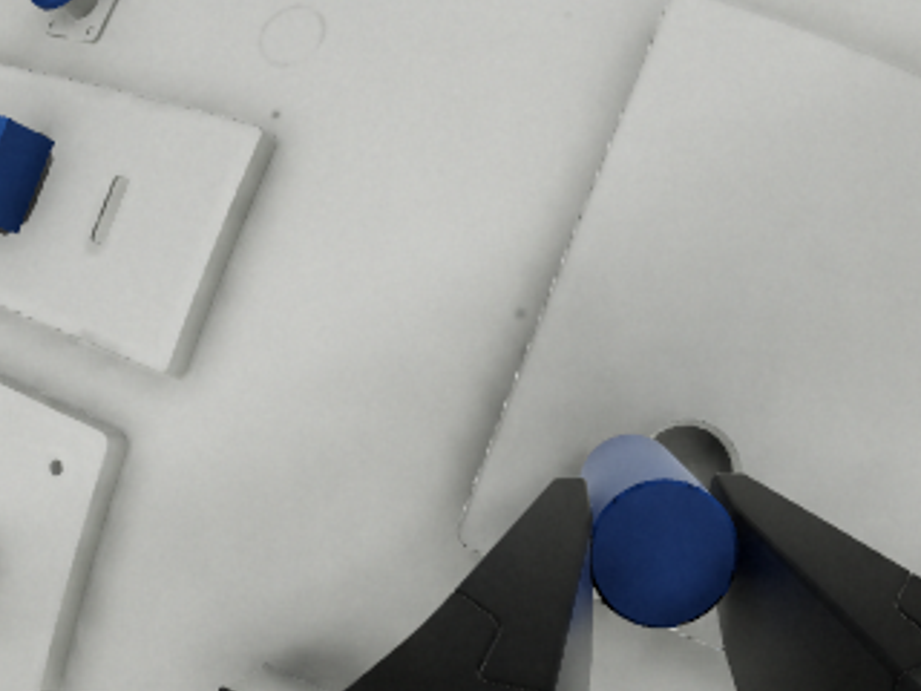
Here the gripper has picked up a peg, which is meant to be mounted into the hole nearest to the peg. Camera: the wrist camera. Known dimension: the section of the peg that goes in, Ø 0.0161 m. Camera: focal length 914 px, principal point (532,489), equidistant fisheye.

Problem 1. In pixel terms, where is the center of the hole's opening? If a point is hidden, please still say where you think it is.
(688,472)
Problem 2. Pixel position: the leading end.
(629,484)
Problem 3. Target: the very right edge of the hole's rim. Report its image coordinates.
(741,472)
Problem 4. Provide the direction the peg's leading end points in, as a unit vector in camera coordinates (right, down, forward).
[0.02, -0.15, 0.99]
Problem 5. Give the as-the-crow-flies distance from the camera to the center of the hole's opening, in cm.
14.7 cm
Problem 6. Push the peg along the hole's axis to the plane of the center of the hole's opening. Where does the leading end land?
(630,484)
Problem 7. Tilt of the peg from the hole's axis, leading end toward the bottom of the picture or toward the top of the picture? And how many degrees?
Up, 8°
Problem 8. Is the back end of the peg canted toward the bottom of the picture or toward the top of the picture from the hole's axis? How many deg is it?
Down, 8°
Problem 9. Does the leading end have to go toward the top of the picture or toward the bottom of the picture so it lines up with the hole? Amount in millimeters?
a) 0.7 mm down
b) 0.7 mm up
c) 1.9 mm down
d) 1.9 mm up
d
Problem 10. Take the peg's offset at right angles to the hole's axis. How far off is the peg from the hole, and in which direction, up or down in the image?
1.9 mm down
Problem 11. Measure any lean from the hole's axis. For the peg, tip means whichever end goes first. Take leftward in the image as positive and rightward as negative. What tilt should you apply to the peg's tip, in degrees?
-6°
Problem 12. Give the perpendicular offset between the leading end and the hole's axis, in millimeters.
9.6 mm
